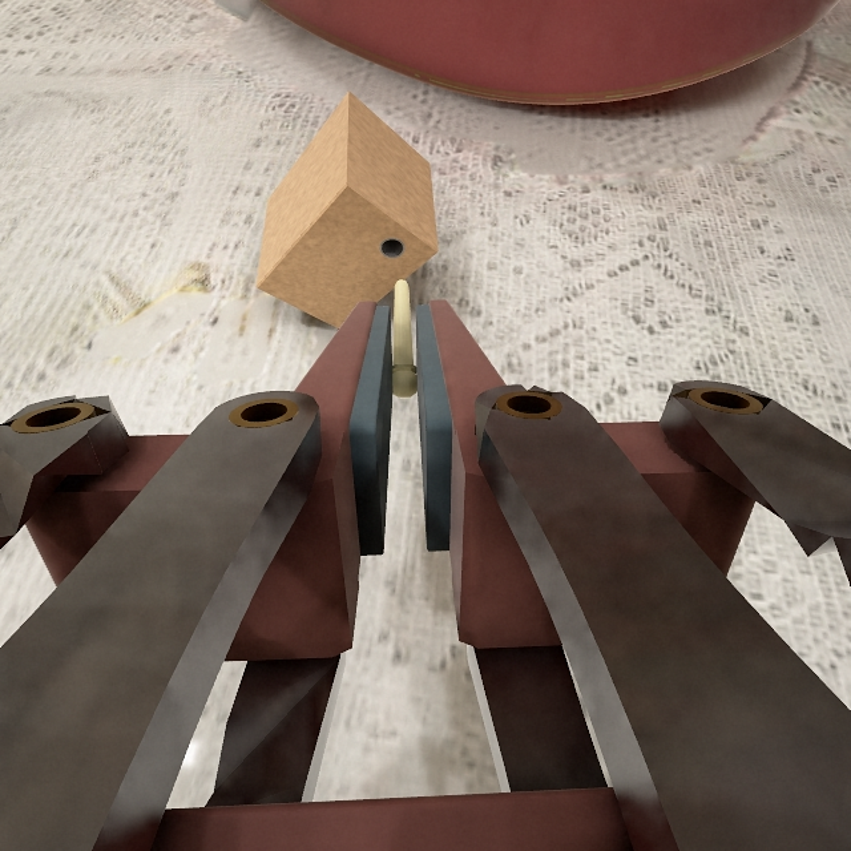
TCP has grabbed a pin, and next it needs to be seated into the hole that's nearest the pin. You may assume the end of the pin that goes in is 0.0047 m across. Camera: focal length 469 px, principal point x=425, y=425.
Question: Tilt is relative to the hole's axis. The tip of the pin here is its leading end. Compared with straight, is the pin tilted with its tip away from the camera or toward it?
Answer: It's tilted with its tip toward the camera.

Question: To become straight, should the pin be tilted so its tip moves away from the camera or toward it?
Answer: It should be tilted so its tip moves away from the camera.

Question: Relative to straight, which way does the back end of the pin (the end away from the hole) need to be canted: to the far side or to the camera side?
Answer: Camera side

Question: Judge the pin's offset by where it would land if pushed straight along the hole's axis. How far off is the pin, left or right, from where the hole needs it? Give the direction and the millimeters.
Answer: 2.0 mm right

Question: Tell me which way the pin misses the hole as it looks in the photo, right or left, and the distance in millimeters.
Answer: Right, 2.0 millimeters

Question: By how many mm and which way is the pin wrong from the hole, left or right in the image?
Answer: 2.0 mm right

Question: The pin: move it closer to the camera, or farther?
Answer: Farther

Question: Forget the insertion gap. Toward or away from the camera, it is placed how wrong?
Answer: Too much toward the camera

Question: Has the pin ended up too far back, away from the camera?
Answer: No
